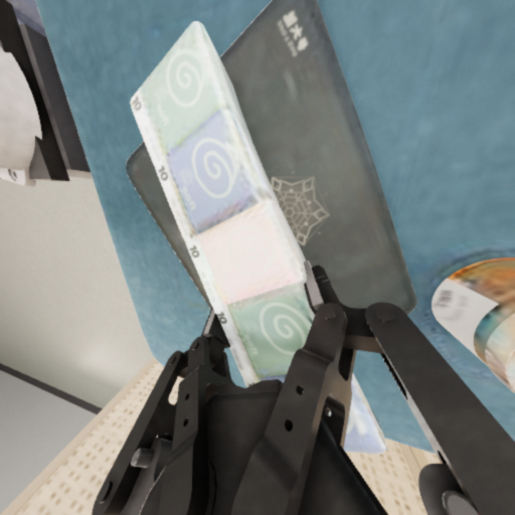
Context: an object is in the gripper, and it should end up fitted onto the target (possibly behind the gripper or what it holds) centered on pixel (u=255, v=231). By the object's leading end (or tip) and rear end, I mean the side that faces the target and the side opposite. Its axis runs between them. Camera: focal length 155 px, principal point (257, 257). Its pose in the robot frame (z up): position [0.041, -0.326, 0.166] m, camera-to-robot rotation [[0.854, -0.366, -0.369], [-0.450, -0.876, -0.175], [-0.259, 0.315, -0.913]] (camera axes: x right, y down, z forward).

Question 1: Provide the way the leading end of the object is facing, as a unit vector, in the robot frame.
[0.00, -0.19, -0.98]

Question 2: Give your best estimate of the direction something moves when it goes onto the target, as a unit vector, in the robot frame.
[0.00, 0.00, -1.00]

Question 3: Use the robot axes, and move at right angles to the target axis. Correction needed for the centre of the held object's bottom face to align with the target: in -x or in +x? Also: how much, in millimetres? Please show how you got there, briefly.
Move right ≈ -11.2 mm, along [0.88, -0.47, 0.00]
Move down in the image ≈ -11.9 mm, along [-0.47, -0.88, 0.00]
x: -11.2 × 0.88 + -11.9 × -0.47 = -4.3 mm
Final answer: 4.3 mm -x

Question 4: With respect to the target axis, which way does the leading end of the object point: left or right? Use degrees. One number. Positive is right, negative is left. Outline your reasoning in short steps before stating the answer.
Leading end at (259, 250)
30 mm back along its center line: (246, 254)
If it were straight, that would be at (249, 261)
The difference has a component of 3.5 px left
At about 1.28 px/mm, that's 3.5 / 1.28 = 2.7 mm
Its rear end leans asin(2.7 / 30) = 5° that way, so its leading end points right
Final answer: 5

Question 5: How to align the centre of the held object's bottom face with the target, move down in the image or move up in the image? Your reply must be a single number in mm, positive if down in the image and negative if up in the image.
-11.9

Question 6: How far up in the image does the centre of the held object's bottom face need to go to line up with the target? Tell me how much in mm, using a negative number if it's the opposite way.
11.9

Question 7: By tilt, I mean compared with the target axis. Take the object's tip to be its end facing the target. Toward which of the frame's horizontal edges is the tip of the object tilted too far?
Toward the bottom edge

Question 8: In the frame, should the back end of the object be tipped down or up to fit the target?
down

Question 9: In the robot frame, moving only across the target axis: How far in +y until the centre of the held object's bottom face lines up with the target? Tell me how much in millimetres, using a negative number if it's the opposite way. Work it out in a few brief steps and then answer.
Move right ≈ -11.2 mm, along [0.88, -0.47, 0.00]
Move down in the image ≈ -11.9 mm, along [-0.47, -0.88, 0.00]
y: -11.2 × -0.47 + -11.9 × -0.88 = 15.7 mm
Final answer: 15.7

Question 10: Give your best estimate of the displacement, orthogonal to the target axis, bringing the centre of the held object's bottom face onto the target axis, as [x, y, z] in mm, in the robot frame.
[-4.4, 15.8, 0.0]

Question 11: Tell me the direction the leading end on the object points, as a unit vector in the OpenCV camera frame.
[0.34, -0.14, 0.93]

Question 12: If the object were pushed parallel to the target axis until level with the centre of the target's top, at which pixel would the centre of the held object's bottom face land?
(265, 243)
